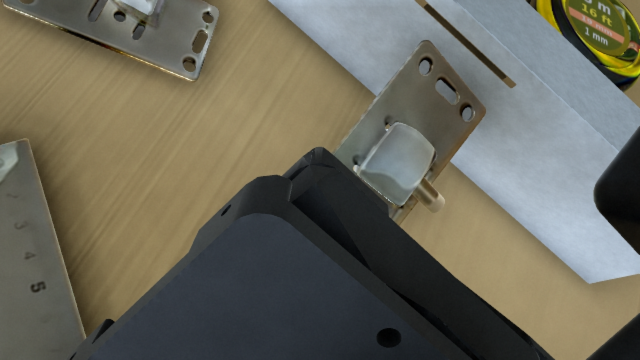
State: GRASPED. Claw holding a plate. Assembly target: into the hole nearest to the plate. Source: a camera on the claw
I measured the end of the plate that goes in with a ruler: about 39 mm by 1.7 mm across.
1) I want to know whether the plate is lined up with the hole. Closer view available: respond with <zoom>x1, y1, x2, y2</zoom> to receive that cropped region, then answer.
<zoom>340, 0, 640, 300</zoom>
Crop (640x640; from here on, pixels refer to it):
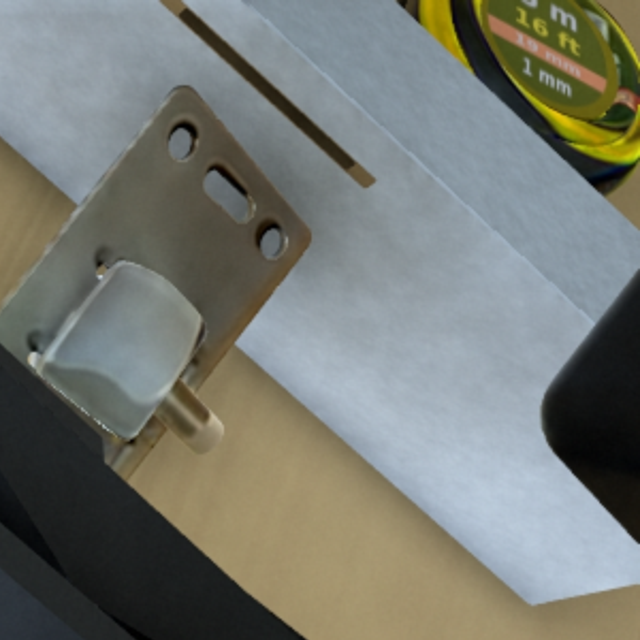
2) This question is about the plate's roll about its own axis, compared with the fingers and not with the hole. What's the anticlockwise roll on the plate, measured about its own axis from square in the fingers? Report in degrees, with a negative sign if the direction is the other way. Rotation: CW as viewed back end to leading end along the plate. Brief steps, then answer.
Across its leading end, its midline runs from (183, 79) to (314, 230)
Square in the fingers, that would run from (171, 79) to (329, 232)
So it's rolled about 12° clockwise
So: -12
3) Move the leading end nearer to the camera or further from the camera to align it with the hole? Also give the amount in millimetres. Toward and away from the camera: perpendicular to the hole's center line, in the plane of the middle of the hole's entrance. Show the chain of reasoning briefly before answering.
Leading end at (252, 157), hole at (267, 90)
Gap along the axis ≈ 17.7 mm
Pushed straight in, it lands at (294, 95)
Its miss has a component of 10.6 px nearer to the camera
Scale that way ≈ 4.64 px/mm
Offset = 10.6 / 4.64 = 2.3 mm
So: further, 2.3 mm
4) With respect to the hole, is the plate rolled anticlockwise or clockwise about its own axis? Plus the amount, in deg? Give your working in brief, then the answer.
Across its leading end, its midline runs from (183, 79) to (314, 230)
Matched to the hole, that would run from (164, 83) to (338, 231)
So it's rolled about 22° clockwise
So: clockwise, 22°
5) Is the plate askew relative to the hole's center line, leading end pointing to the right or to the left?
right
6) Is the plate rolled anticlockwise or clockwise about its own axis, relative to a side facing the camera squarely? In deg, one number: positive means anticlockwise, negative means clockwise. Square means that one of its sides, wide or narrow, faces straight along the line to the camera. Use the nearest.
-33
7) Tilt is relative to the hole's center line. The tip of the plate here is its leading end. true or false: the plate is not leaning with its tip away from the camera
true
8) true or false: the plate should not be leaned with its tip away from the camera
false
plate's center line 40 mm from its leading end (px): (102, 350)
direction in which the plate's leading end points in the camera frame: [0.62, -0.79, 0.05]
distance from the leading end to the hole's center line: 4.9 mm
